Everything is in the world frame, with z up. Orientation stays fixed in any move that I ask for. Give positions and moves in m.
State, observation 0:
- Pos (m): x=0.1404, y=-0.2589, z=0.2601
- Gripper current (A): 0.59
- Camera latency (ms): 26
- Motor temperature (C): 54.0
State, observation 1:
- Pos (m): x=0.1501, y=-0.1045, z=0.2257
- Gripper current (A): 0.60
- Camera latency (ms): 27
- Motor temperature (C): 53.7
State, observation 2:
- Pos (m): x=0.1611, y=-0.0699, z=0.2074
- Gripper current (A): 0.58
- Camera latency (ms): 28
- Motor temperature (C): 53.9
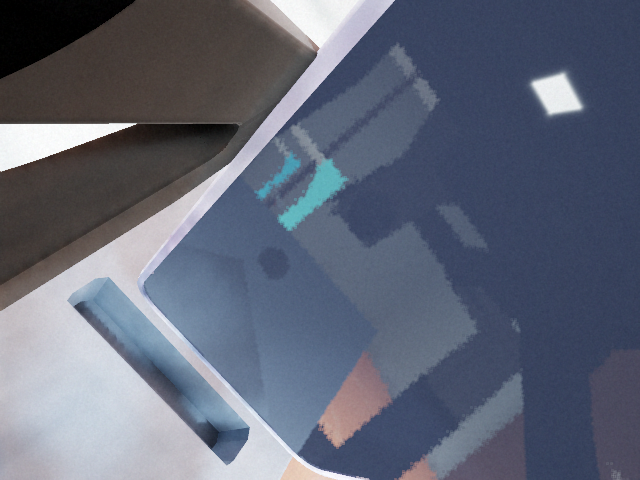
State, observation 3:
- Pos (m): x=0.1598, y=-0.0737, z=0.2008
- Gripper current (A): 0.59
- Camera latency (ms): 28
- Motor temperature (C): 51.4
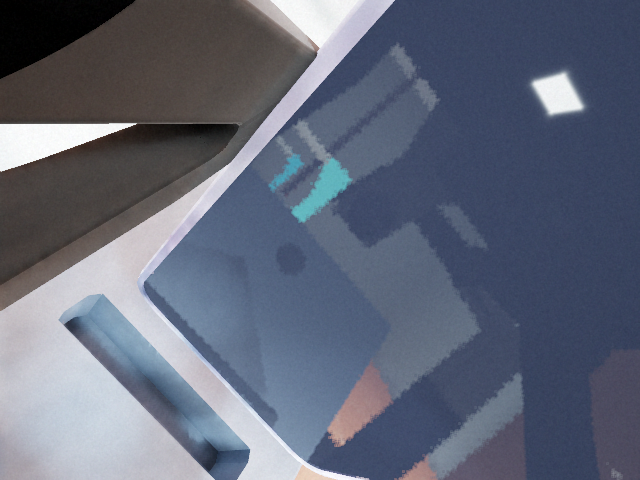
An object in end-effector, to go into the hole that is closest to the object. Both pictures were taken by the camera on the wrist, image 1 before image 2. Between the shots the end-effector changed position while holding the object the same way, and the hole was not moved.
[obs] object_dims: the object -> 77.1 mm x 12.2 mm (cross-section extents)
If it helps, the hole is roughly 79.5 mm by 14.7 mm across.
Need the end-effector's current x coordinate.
0.1598
